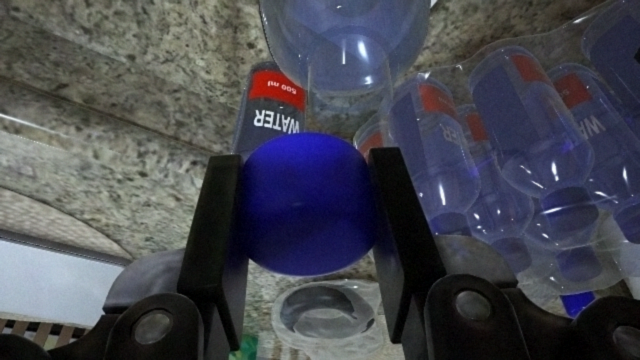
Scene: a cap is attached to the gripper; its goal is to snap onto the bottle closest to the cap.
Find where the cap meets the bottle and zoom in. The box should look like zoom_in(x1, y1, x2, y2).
zoom_in(180, 20, 460, 300)
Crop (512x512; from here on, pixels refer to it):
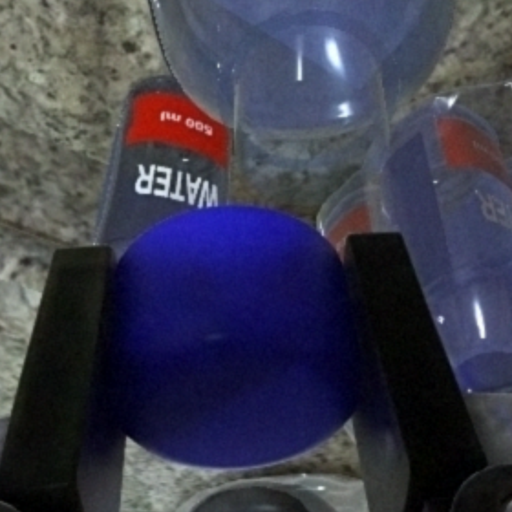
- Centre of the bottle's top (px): x=310, y=148
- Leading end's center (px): x=229, y=291
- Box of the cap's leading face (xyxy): [112, 204, 344, 360]
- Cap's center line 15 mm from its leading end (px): x=235, y=384
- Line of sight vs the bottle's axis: 39°
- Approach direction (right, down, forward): [0.01, -0.77, 0.64]
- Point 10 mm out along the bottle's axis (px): x=313, y=189
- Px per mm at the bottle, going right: 6.2
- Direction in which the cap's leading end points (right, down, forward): [-0.07, -0.74, 0.67]
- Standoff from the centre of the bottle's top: 30 mm
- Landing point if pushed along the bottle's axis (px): x=235, y=147
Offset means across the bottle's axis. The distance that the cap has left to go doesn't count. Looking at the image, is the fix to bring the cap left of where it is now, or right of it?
The fix is to bring it right.
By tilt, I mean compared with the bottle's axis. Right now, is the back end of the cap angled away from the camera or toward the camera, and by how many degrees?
Toward the camera, 2 degrees
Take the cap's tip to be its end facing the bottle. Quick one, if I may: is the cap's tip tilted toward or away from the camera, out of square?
Away
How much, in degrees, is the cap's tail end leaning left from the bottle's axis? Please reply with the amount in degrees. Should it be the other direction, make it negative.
-4
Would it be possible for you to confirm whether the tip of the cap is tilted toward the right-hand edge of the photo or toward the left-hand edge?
It is tilted toward the left-hand edge.
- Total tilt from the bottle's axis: 5°
